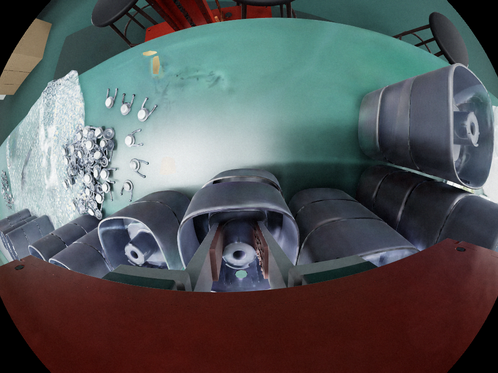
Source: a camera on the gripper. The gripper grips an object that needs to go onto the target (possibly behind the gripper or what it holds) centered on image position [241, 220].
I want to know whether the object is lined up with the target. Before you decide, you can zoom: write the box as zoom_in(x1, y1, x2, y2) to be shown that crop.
zoom_in(150, 120, 320, 290)
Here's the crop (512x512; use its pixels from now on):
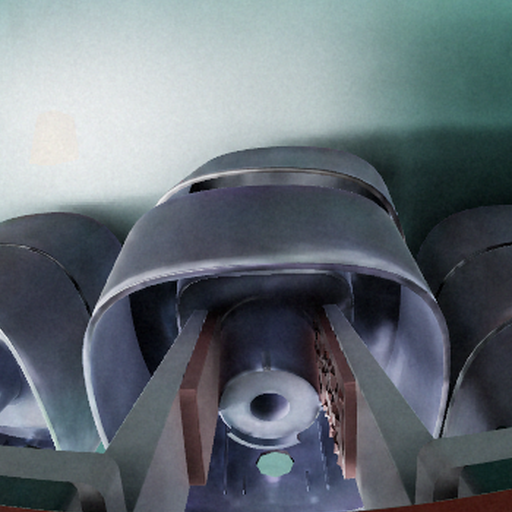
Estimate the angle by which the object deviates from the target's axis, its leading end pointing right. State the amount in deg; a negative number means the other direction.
-10
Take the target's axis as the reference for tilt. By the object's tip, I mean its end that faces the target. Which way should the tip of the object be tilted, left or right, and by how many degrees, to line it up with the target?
Right, 10 degrees
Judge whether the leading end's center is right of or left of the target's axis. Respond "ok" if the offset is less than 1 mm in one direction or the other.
left
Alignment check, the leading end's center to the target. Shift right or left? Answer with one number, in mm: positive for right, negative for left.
1.4
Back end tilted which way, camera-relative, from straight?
Away from the camera.
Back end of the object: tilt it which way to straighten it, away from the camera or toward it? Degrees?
Toward the camera, 6°
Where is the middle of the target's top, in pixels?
(275, 302)
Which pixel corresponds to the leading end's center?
(266, 316)
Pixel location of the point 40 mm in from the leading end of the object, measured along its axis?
(269, 414)
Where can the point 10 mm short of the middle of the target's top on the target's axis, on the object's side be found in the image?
(271, 316)
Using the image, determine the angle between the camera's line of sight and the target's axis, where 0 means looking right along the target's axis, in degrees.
26 degrees
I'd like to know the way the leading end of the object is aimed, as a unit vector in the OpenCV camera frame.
[-0.07, -0.39, 0.92]
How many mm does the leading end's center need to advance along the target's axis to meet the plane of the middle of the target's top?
10.1 mm
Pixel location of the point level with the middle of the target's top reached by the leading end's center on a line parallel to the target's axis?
(270, 301)
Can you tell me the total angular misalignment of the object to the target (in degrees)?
12 degrees
